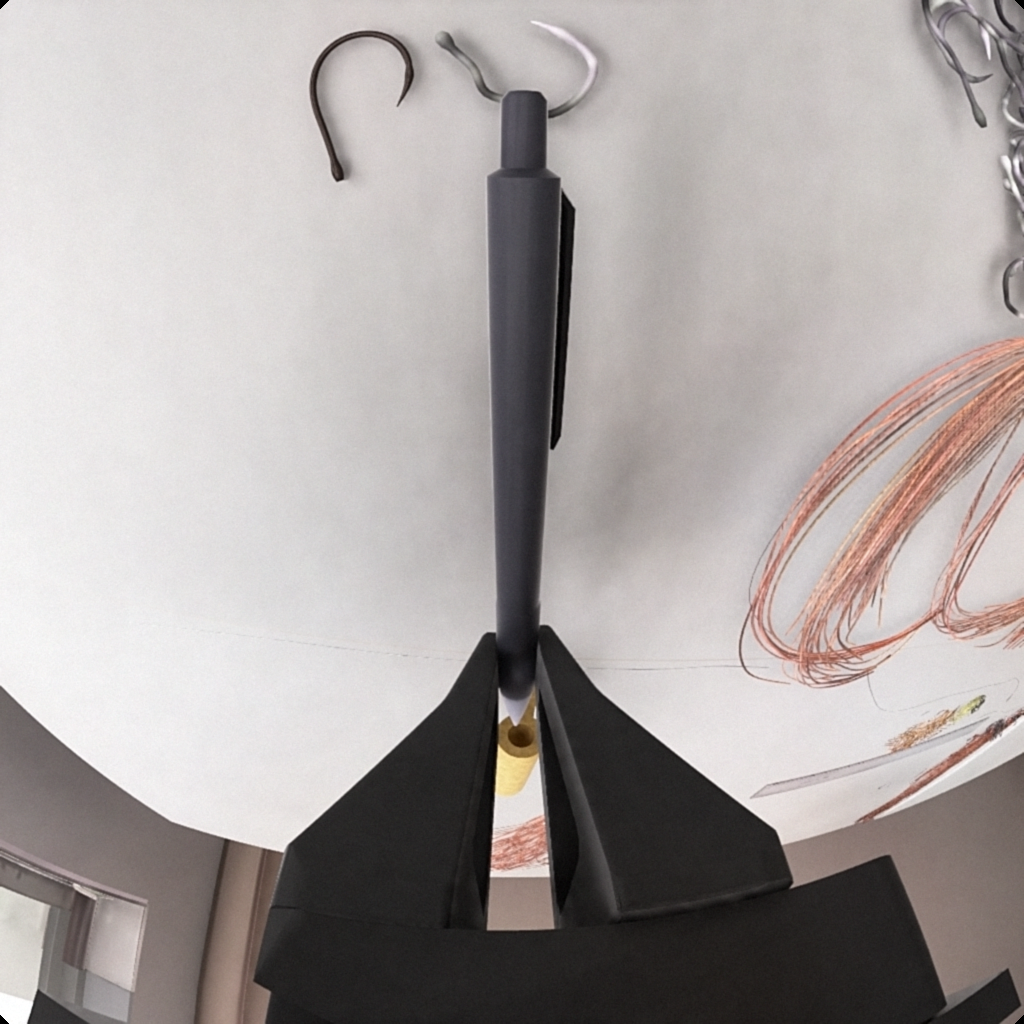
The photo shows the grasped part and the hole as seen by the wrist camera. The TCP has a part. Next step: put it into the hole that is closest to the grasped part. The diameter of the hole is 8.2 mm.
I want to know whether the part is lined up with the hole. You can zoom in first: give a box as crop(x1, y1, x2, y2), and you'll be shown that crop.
crop(480, 670, 580, 770)
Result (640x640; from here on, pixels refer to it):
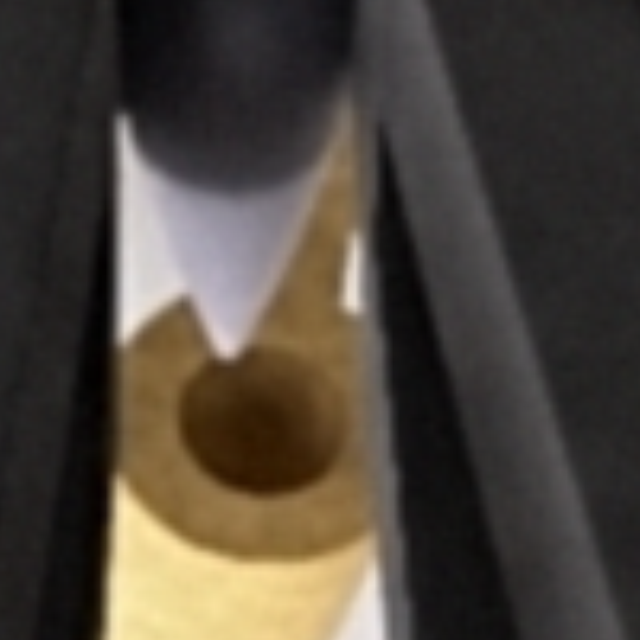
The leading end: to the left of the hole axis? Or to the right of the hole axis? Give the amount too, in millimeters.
3 mm left
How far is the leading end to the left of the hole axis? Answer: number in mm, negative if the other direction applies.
3
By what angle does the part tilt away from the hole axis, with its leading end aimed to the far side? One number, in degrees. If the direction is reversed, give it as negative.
3
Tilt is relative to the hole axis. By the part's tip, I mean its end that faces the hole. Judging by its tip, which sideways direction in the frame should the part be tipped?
Left
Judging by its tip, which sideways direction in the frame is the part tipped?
Right
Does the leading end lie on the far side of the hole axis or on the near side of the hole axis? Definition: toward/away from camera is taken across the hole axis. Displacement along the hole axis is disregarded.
near side
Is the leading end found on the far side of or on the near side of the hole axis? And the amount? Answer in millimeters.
1 mm to the near side
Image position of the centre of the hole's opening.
(263, 419)
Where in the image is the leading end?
(228, 351)
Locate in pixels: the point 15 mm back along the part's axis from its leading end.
(234, 209)
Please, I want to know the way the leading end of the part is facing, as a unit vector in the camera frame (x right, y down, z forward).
[-0.01, 0.75, 0.67]
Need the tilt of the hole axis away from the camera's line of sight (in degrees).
25
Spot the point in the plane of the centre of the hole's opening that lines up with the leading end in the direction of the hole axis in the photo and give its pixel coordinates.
(204, 426)
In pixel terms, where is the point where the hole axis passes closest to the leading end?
(291, 344)
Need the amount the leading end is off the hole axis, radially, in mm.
3
